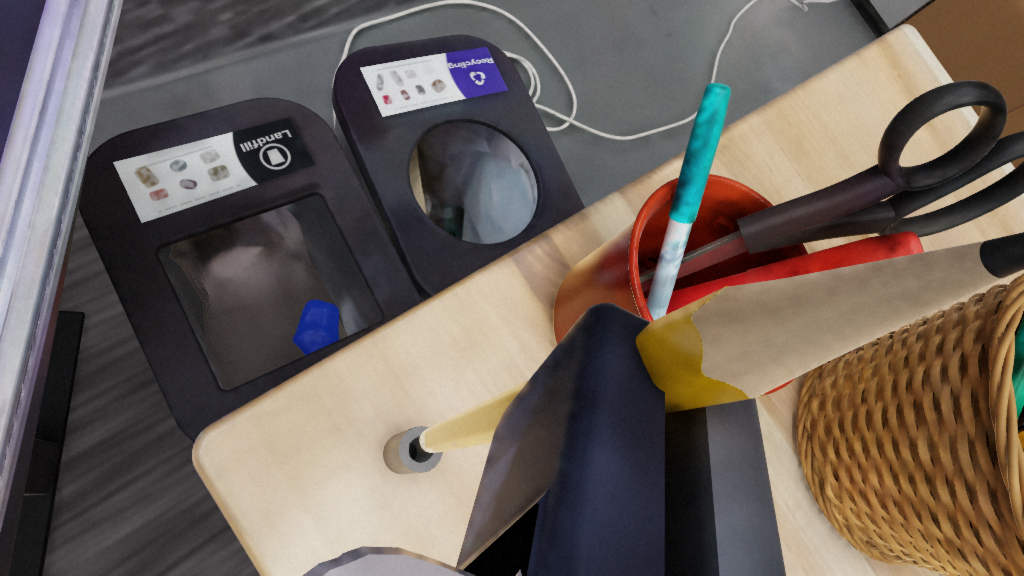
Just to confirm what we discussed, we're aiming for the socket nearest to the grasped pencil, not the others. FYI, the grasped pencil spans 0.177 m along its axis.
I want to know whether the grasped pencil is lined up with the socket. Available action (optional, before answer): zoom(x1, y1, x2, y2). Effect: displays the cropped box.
zoom(350, 400, 480, 530)
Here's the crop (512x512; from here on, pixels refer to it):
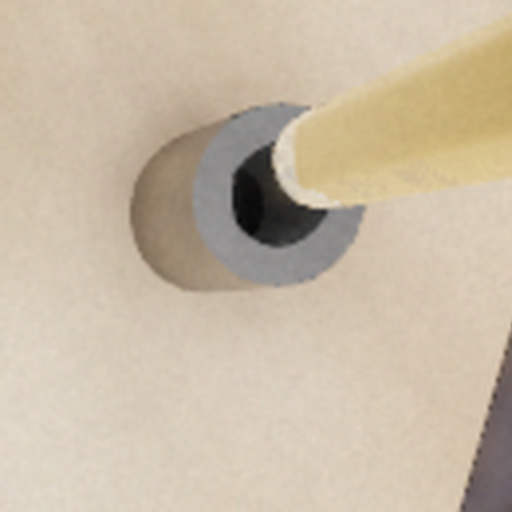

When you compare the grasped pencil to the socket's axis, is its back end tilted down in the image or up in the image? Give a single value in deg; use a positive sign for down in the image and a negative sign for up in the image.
+1.3

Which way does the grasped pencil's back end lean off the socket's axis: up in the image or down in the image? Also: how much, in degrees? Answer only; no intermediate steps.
1.3 deg down

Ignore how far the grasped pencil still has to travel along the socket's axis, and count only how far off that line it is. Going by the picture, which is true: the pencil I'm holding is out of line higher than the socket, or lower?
higher

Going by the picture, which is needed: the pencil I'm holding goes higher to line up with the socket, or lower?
lower

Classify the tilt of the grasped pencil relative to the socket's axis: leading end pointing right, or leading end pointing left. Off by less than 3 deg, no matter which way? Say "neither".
Right
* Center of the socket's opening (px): [280, 193]
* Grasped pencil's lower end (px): [321, 158]
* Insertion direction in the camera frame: [-0.36, 0.29, 0.88]

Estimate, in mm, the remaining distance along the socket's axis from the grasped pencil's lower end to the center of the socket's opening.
Can't tell exactly from nearly end-on: about 26 to 50 mm. A look from the side would settle it.
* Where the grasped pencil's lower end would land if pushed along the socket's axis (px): [231, 183]
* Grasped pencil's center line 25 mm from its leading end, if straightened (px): [410, 135]
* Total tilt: 6.3 deg
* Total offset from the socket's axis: 4.7 mm
